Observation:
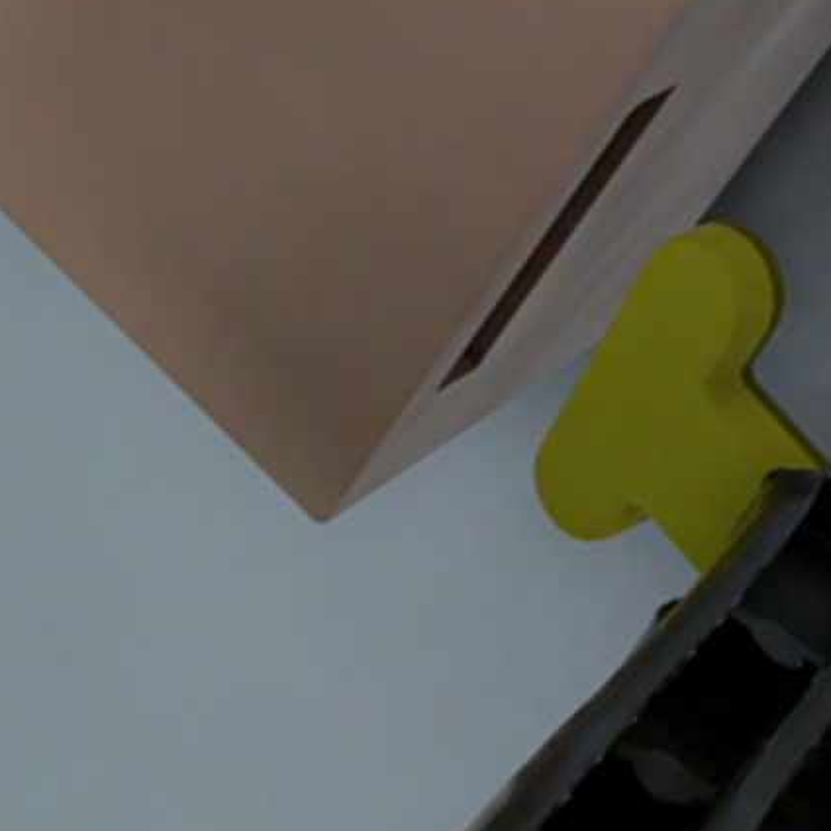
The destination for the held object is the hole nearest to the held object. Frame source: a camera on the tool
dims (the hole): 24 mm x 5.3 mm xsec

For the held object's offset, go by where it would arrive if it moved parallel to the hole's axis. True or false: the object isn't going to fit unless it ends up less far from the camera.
False

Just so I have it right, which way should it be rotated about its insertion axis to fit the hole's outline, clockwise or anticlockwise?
Clockwise

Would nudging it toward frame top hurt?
No

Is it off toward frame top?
No

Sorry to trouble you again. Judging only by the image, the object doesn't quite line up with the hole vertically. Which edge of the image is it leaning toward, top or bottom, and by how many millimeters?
Bottom, 1.7 mm

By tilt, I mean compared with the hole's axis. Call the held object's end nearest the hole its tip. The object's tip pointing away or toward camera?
away

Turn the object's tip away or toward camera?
toward

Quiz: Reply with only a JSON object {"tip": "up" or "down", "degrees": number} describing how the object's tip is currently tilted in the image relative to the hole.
{"tip": "up", "degrees": 5}

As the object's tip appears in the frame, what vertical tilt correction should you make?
Tip tilted down
